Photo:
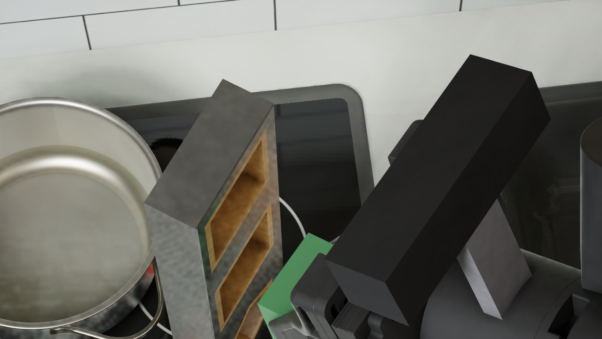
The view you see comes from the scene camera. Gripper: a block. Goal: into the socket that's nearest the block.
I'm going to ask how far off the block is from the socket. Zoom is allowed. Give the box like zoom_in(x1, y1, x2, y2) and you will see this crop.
zoom_in(190, 149, 380, 339)
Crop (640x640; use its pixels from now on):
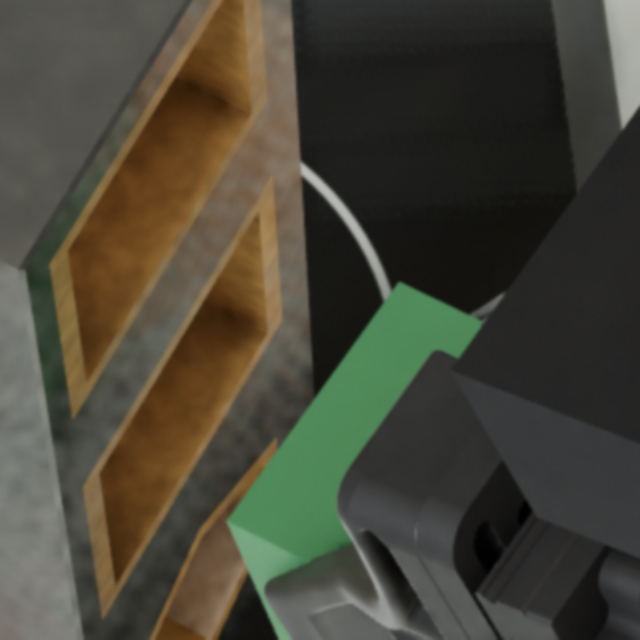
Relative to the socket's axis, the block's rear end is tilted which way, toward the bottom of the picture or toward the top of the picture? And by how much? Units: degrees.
0°
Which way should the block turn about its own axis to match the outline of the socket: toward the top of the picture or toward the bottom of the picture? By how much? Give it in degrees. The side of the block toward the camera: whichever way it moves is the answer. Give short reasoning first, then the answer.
Across its leading end, its midline runs from [258, 595] to [428, 358]
Matched to the socket, that would run from [260, 598] to [427, 356]
So it's rolled about 2° toward the top of the picture
=> 2° down
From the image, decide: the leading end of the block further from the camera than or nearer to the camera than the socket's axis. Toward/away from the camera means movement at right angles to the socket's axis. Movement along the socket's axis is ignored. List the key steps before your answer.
Leading end at [344, 476], socket at [186, 400]
Gap along the axis ≈ 22.9 mm
Pushed straight in, it lands at [182, 394]
Its miss has a component of 6.0 px nearer to the camera
Scale that way ≈ 1.75 px/mm
Offset = 6.0 / 1.75 = 3.4 mm
=> nearer
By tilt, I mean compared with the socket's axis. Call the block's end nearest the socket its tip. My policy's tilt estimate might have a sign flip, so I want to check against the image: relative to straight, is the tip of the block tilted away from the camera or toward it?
The tip is tilted away from the camera.
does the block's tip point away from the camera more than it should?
yes
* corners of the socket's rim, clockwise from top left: [258, 210], [267, 332], [115, 586], [99, 473]
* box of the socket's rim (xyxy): [99, 210, 267, 586]
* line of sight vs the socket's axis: 77°
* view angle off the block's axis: 65°
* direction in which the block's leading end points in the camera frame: [-0.81, -0.37, 0.45]
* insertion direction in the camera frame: [-0.88, -0.43, 0.22]
